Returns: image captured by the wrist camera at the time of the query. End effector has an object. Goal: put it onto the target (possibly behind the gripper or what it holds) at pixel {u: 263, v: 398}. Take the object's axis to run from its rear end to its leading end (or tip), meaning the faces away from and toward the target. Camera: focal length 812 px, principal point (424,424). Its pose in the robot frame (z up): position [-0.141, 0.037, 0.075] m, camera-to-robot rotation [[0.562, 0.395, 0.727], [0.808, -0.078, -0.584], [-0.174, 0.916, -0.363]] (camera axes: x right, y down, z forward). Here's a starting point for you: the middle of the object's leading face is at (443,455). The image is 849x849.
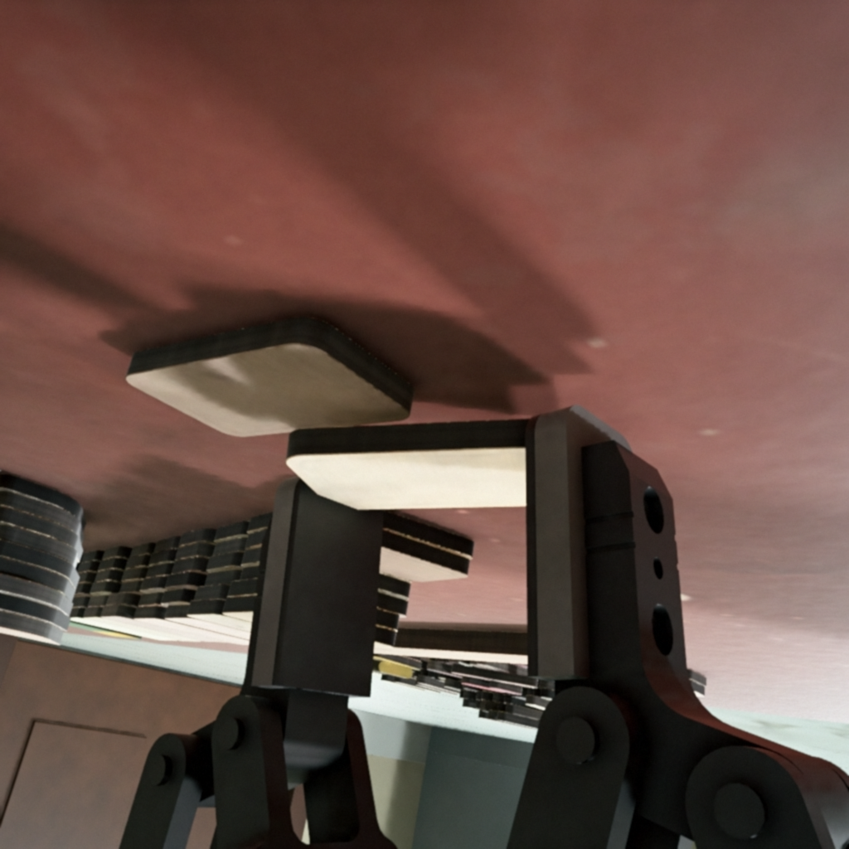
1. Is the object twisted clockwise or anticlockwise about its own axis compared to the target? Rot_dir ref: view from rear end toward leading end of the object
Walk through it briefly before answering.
Across its leading end, its midline runs from (311,459) to (586,450)
Matched to the target, that would run from (336,476) to (572,429)
So it's rolled about 22° clockwise
Answer: Clockwise
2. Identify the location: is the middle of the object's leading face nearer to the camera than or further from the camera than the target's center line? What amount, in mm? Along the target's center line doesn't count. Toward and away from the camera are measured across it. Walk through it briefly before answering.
Leading end at (443,455), target at (263,398)
Gap along the axis ≈ 5.0 mm
Pushed straight on, it lands at (448,428)
Its miss has a component of 11.0 px nearer to the camera
Scale that way ≈ 2.07 px/mm
Offset = 11.0 / 2.07 = 5.3 mm
Answer: 5.3 mm nearer
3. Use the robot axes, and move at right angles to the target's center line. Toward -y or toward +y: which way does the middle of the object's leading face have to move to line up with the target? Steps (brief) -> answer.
Move to the right ≈ -32.4 mm, along [0.70, 0.72, 0.00]
Move further from the camera ≈ 5.3 mm, along [0.72, -0.70, 0.00]
y: -32.4 × 0.72 + 5.3 × -0.7 = -27.0 mm
Answer: -y
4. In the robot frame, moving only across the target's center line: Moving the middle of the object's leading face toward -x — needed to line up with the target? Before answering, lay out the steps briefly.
Move to the right ≈ -32.4 mm, along [0.70, 0.72, 0.00]
Move further from the camera ≈ 5.3 mm, along [0.72, -0.70, 0.00]
x: -32.4 × 0.7 + 5.3 × 0.72 = -18.9 mm
Answer: Yes
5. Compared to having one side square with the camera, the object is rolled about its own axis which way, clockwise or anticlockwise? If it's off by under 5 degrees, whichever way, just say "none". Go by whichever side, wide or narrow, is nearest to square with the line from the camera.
Anticlockwise
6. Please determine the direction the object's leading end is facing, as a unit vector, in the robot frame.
[-0.05, -0.12, -0.99]
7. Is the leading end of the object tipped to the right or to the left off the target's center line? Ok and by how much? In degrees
7 degrees left
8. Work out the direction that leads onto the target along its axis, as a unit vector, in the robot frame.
[0.00, 0.00, -1.00]
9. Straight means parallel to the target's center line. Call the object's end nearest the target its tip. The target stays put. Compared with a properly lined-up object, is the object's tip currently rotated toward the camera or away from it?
The tip is rotated 3° away from the camera.
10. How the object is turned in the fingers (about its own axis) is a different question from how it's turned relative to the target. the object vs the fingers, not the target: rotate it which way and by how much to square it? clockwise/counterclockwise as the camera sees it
counterclockwise, 27°
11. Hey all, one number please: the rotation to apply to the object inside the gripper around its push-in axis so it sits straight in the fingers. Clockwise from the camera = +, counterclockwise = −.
-27°
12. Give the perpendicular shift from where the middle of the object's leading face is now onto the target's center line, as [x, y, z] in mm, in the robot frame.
[-18.7, -27.0, 0.0]
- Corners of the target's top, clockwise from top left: (113,377), (307,339), (421,419), (232,438)
